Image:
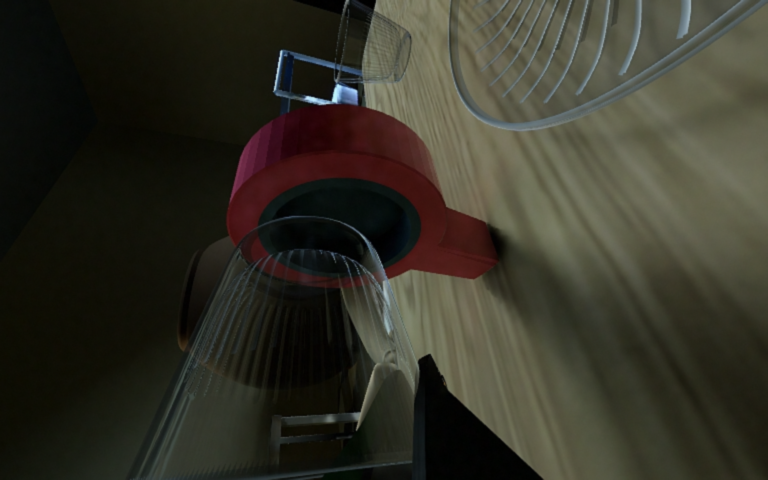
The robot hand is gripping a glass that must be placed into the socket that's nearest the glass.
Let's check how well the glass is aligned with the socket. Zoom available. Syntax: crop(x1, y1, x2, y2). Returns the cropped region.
crop(50, 10, 520, 480)
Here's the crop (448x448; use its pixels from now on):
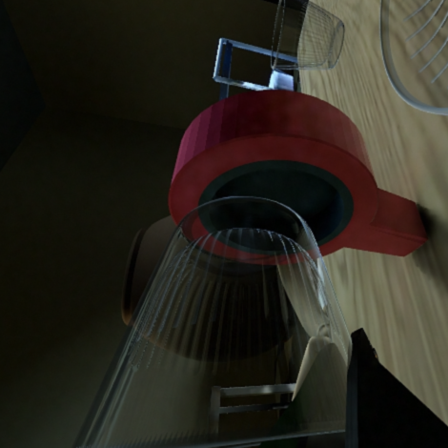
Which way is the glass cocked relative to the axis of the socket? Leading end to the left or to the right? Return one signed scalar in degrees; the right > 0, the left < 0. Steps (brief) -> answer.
Leading end at (246, 233)
50 mm back along its center line: (242, 350)
If it were straight, that would be at (241, 349)
The difference has a component of 1.1 px to the right
At about 2.86 px/mm, that's 1.1 / 2.86 = 0.4 mm
Its rear end leans asin(0.4 / 50) = 0° that way
Answer: 0
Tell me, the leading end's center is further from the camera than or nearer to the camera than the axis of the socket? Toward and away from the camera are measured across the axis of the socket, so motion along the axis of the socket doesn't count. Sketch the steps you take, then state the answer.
Leading end at (246, 233), socket at (278, 216)
Gap along the axis ≈ 14.9 mm
Pushed straight in, it lands at (247, 208)
Its miss has a component of 8.3 px nearer to the camera
Scale that way ≈ 1.26 px/mm
Offset = 8.3 / 1.26 = 6.6 mm
Answer: nearer
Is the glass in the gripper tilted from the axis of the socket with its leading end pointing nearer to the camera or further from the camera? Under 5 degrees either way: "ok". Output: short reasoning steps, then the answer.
If it were straight, the glass would be seen about 56° from end-on
It's seen about 57° from end-on
Its rear end leans 57 - 56 = 1° further from the camera, so its leading end points nearer to the camera
Answer: ok
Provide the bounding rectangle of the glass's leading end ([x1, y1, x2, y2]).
[179, 194, 307, 262]
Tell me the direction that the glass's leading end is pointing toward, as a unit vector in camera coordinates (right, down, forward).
[-0.10, -0.81, 0.57]
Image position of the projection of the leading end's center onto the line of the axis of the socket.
(279, 241)
